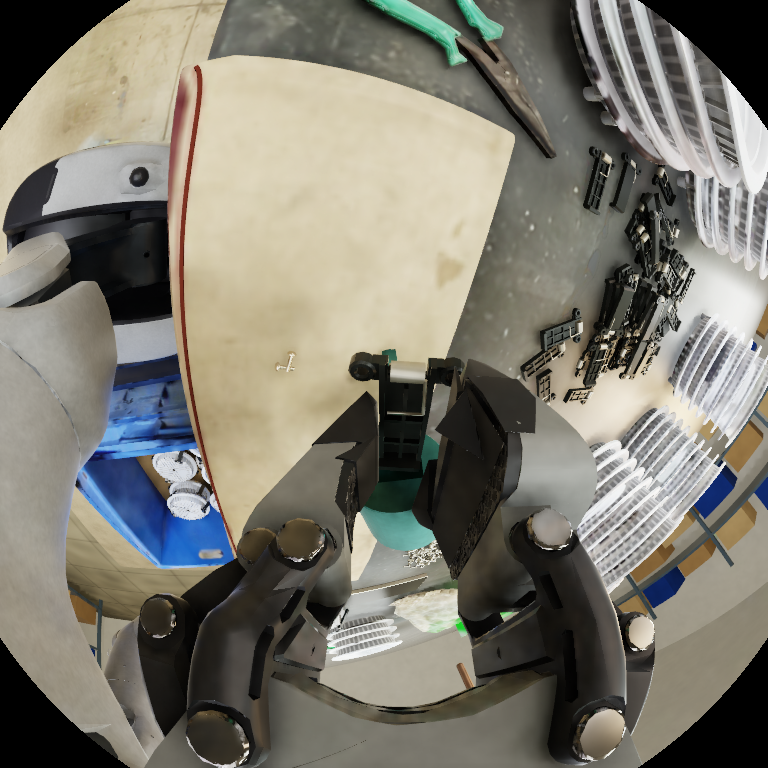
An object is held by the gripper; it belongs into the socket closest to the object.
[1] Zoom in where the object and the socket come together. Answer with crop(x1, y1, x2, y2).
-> crop(290, 330, 470, 510)
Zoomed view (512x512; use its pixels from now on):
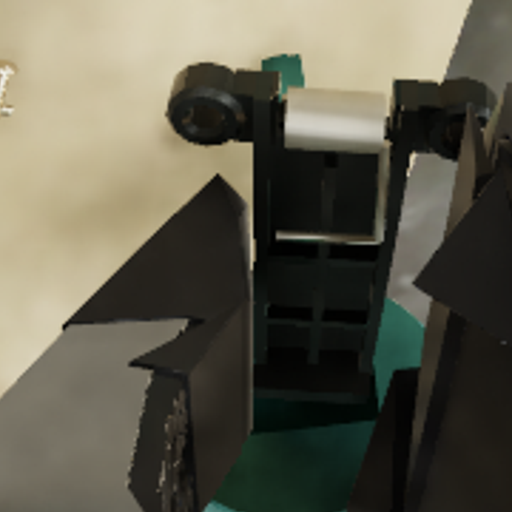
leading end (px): (311, 378)
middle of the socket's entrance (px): (299, 390)
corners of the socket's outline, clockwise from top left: (225, 362), (371, 344), (380, 419), (224, 437)
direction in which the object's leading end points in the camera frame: [-0.01, 0.70, 0.71]
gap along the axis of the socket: 3.7 mm
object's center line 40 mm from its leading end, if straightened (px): (257, 145)
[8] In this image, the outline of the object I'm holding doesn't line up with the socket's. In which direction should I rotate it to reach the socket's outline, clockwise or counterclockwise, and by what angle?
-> Counterclockwise, 5.9°.
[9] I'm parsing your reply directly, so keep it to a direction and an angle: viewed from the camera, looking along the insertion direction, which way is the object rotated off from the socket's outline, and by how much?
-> clockwise 5.9°
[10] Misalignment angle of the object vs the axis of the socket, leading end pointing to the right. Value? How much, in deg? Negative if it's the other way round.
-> -9.2
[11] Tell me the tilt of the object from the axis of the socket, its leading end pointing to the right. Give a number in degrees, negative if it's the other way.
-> -9.2
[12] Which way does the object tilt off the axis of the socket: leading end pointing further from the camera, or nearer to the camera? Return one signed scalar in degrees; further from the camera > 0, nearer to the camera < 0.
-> 6.3
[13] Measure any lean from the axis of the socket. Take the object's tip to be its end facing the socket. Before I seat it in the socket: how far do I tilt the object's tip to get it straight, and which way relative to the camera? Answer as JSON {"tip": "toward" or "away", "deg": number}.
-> {"tip": "toward", "deg": 6.3}
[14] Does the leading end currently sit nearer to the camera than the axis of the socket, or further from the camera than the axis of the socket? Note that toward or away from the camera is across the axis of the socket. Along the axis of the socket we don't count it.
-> nearer
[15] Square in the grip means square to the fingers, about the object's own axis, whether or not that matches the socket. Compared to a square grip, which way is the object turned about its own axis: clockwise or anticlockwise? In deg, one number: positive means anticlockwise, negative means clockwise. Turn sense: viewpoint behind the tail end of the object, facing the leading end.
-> -1.0
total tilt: 11.2°
